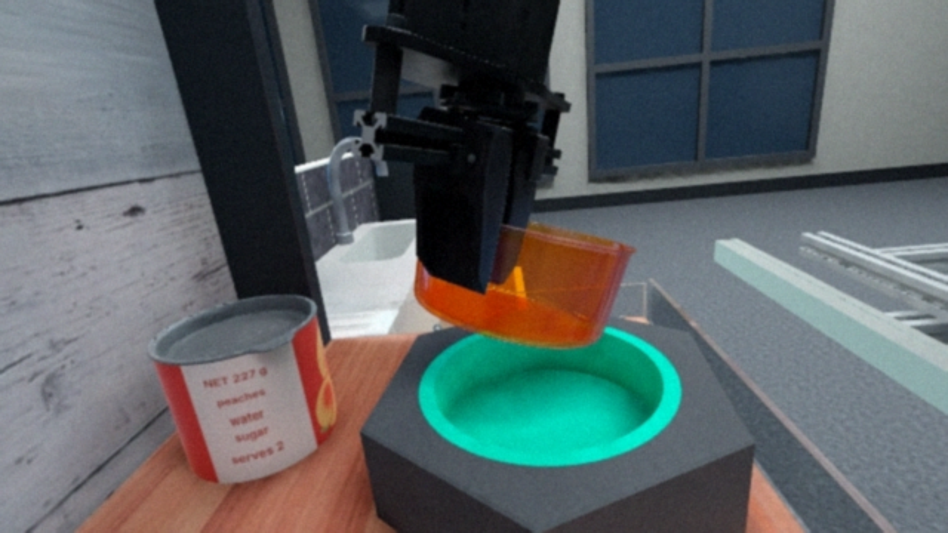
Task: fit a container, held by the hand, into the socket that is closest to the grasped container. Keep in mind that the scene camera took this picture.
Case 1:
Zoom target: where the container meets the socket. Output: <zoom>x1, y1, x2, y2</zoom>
<zoom>290, 63, 760, 533</zoom>
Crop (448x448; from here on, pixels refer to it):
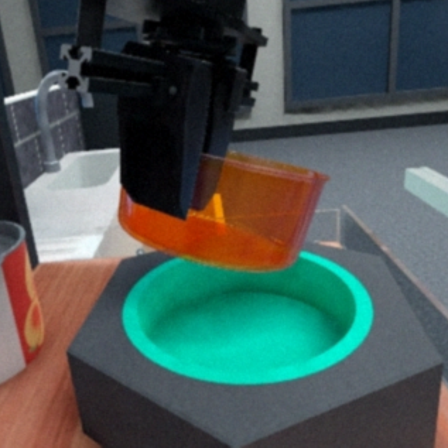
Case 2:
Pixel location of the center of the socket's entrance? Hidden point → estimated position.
[242, 296]
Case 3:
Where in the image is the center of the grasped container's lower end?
[205, 240]
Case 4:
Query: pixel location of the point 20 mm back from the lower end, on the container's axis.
[215, 196]
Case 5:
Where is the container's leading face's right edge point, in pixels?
[291, 260]
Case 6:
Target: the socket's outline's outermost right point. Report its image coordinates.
[352, 291]
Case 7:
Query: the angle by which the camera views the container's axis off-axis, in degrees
76
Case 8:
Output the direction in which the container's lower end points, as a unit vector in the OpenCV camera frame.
[-0.21, 0.97, 0.16]
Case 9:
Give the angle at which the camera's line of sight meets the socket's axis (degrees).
58
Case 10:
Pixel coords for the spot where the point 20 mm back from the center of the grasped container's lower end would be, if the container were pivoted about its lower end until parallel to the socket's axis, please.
[201, 197]
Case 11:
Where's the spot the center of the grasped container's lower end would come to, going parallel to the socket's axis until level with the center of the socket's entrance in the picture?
[207, 268]
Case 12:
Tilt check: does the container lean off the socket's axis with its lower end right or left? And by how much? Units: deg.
17° left
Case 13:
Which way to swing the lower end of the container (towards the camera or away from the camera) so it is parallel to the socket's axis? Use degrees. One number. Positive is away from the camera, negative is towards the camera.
+10
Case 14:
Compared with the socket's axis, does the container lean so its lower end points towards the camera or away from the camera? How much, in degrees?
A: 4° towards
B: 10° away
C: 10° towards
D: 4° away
C
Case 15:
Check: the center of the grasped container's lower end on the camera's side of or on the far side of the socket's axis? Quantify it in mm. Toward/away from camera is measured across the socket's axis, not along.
24.2 mm to the far side
